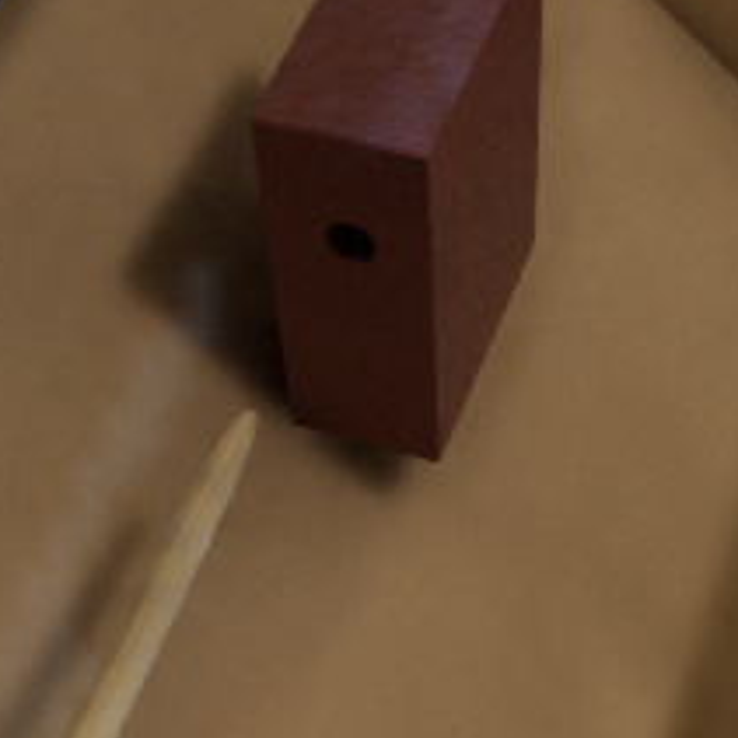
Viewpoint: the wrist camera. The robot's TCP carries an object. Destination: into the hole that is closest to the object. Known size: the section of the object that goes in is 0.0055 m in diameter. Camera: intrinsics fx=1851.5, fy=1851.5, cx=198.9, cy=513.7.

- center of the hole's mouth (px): (350, 242)
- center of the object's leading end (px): (250, 414)
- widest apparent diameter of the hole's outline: 54 px
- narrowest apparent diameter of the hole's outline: 34 px
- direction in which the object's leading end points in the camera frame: [0.32, -0.63, 0.70]
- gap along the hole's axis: 32.4 mm
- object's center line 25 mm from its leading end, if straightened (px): (180, 553)
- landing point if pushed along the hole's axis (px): (333, 251)

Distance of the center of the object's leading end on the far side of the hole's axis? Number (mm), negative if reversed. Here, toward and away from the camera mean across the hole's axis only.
3.8

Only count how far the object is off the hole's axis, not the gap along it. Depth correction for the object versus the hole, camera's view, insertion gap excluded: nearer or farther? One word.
nearer

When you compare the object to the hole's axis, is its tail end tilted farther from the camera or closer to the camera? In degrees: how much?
16.1° closer

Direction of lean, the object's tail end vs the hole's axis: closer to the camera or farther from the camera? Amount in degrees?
16.1° closer
